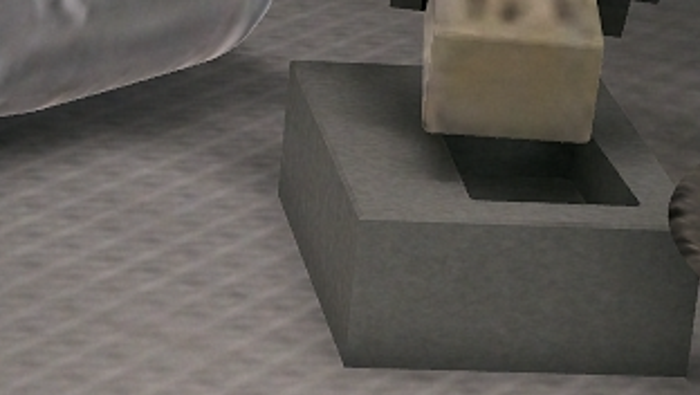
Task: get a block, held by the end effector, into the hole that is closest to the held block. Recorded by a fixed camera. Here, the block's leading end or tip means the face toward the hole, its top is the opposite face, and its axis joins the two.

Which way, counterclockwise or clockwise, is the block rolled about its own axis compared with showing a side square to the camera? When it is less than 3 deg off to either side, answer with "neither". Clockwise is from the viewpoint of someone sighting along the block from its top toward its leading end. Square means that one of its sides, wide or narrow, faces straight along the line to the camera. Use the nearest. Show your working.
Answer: Across its leading end, its midline runs from [418, 62] to [581, 74]
Square to the camera, that would run from [418, 58] to [581, 78]
So it's rolled about 6° counterclockwise
=> Counterclockwise

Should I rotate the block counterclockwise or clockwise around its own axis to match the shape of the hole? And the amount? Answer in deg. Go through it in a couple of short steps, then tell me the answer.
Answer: Across its leading end, its midline runs from [418, 62] to [581, 74]
Matched to the hole, that would run from [419, 67] to [579, 69]
So it's rolled about 7° clockwise
=> Counterclockwise, 7 deg

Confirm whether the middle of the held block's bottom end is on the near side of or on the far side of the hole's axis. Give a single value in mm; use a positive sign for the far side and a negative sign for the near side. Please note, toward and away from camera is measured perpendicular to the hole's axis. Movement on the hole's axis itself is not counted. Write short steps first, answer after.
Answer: Leading end at [500, 68], hole at [529, 156]
Gap along the axis ≈ 12.5 mm
Pushed straight in, it lands at [491, 144]
Its miss has a component of 8.2 px to the far side
Scale that way ≈ 1.99 px/mm
Offset = 8.2 / 1.99 = 4.1 mm
=> +4.1

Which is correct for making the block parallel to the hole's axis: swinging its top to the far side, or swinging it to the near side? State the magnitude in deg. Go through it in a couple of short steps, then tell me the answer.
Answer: Leading end at [500, 68]
10 mm back along its center line: [507, 13]
If it were straight, that would be at [506, 7]
The difference has a component of 4.1 px to the near side
At about 1.77 px/mm, that's 4.1 / 1.77 = 2.3 mm
Its top leans asin(2.3 / 10) = 13° that way, so its leading end points to the far side
=> Far side, 13 deg

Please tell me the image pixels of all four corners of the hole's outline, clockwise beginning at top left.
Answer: [423, 109], [582, 116], [642, 206], [471, 200]

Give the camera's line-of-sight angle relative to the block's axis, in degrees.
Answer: 60 deg

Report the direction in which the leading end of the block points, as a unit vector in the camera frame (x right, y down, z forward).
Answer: [-0.09, 0.82, 0.57]
